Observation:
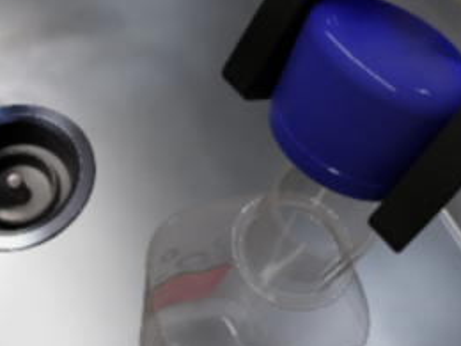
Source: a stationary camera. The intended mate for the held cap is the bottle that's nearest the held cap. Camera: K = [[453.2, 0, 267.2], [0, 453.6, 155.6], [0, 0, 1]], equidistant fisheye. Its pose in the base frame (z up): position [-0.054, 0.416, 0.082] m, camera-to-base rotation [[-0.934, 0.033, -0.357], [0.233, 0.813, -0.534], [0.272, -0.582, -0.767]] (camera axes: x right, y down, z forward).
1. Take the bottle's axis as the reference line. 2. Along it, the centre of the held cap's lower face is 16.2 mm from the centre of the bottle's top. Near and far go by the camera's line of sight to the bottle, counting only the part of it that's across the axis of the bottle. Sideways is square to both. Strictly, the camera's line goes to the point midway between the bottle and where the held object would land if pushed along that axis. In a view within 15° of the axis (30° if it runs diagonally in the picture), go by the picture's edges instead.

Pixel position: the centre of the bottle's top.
[327, 204]
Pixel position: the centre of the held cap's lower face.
[347, 134]
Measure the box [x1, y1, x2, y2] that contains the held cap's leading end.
[267, 78, 420, 203]
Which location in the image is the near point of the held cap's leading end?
[312, 181]
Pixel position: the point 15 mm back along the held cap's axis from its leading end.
[384, 72]
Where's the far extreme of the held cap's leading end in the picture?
[373, 98]
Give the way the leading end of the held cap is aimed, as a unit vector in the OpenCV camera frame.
[-0.30, 0.65, 0.69]
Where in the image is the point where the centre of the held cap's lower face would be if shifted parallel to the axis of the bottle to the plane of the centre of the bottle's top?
[316, 181]
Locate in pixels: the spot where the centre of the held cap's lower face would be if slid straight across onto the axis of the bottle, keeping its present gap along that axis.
[361, 158]
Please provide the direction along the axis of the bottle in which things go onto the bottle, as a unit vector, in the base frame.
[0.00, 0.00, -1.00]
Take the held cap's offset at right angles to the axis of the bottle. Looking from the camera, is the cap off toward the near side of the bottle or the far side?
Far side
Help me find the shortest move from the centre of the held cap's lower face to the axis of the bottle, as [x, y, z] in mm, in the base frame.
[-0.7, 5.6, 0.0]
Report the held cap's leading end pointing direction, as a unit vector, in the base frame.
[0.06, 0.09, -0.99]
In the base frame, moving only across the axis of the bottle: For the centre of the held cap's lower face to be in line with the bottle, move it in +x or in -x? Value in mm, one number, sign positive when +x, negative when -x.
-1
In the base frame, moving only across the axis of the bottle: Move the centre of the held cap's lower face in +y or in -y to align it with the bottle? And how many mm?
6 mm +y
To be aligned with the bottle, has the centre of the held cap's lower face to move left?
no
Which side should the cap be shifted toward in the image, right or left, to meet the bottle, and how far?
Right, 5 mm
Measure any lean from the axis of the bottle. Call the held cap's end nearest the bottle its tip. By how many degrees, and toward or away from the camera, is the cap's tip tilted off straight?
6.0 degrees, toward the camera.
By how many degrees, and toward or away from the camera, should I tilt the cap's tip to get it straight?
6.0 degrees, away from the camera.
